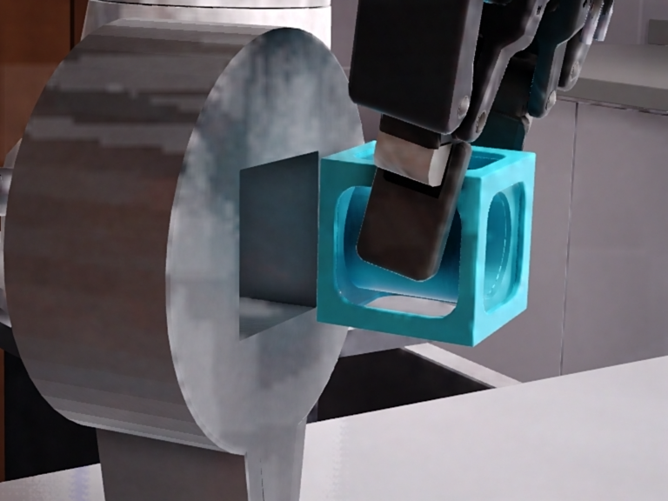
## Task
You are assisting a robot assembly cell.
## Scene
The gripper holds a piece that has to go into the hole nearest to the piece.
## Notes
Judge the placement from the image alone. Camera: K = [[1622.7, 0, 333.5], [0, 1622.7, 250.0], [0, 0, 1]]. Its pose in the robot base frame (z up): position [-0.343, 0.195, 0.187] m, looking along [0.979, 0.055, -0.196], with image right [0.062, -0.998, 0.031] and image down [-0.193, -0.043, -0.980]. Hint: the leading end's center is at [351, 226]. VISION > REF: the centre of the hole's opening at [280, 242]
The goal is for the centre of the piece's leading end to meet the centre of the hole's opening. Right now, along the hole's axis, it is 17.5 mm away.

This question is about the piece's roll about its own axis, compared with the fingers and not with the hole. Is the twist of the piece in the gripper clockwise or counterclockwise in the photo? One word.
counterclockwise
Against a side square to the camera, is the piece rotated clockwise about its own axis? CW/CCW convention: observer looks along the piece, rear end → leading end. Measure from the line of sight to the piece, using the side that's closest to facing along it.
No
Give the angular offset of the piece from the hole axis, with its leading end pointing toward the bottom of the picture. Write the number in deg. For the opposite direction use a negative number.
-1
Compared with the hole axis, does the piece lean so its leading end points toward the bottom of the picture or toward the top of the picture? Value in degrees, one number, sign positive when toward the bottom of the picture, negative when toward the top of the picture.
-1
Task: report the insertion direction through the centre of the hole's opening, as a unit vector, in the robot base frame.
[0.38, 0.93, 0.00]
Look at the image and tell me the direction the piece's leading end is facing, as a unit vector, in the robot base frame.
[0.36, 0.93, 0.02]
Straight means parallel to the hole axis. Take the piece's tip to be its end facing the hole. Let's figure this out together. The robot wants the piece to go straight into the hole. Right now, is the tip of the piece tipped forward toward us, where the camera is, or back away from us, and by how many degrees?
Forward toward us, 2 degrees.
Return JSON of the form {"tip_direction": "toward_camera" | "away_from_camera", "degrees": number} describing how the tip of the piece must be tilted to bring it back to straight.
{"tip_direction": "away_from_camera", "degrees": 2}
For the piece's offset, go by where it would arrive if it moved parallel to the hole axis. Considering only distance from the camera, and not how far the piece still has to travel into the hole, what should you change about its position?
Move it closer to the camera
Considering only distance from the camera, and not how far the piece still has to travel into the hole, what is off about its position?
It is too far from the camera
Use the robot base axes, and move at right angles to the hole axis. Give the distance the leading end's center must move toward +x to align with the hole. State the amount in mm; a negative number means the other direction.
-8
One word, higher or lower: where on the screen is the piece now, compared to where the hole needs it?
higher
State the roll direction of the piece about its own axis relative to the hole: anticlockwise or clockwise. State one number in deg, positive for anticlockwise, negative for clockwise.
+1
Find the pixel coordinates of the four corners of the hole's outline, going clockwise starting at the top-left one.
[239, 170], [318, 145], [316, 307], [239, 346]
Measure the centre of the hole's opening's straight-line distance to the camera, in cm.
44.9 cm
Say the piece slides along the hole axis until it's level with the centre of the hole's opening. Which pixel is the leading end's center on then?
[295, 219]
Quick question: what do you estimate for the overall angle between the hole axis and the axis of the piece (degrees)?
2 degrees
